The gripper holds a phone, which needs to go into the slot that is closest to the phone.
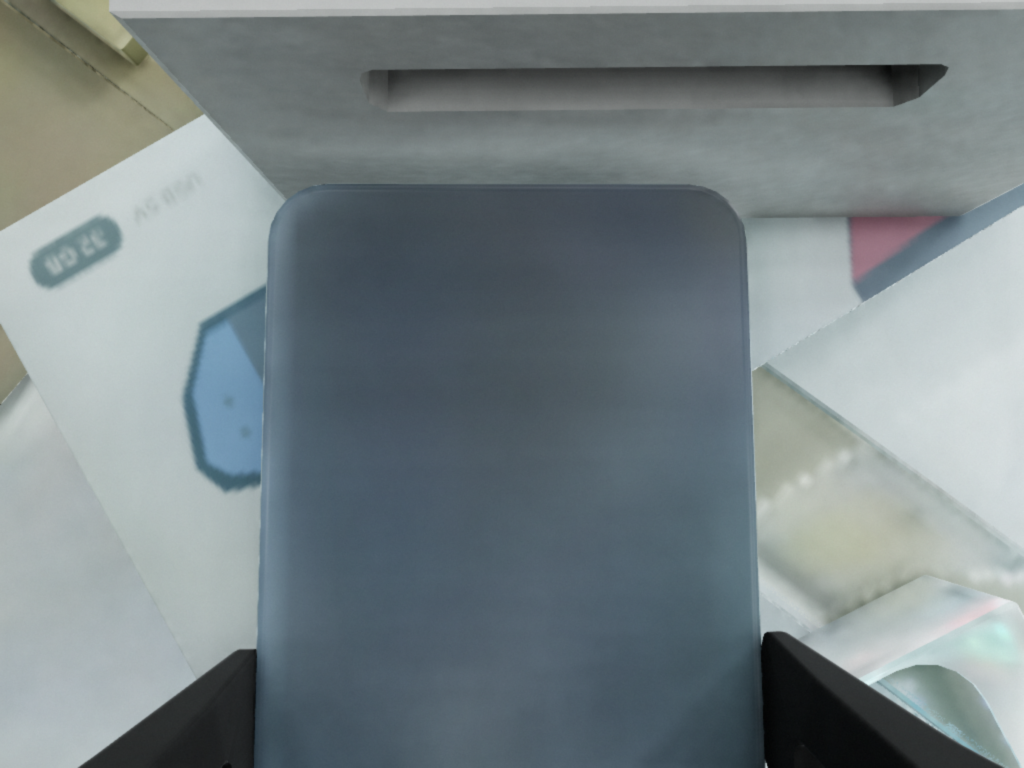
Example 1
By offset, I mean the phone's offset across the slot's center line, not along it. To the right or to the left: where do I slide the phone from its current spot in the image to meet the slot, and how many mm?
To the right, 19.9 mm

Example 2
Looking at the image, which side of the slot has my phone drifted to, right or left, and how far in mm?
Left, 19.9 mm

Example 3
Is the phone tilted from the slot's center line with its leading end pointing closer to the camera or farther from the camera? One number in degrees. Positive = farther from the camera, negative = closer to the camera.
+0.9

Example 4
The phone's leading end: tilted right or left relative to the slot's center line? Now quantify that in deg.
0.2° right

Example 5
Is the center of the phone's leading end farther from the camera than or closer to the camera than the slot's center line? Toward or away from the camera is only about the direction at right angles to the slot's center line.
farther

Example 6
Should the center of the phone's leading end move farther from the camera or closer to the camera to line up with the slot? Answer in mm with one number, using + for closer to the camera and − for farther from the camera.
+14.9

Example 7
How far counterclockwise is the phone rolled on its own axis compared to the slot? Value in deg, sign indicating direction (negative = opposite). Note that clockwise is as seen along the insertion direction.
-1.0
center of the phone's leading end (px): (508, 188)
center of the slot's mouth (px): (647, 89)
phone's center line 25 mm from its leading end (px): (508, 351)
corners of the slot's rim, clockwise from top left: (355, 70), (957, 63), (908, 106), (372, 111)
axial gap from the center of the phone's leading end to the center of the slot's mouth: 7.6 mm
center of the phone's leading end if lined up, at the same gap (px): (649, 145)
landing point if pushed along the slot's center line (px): (507, 140)
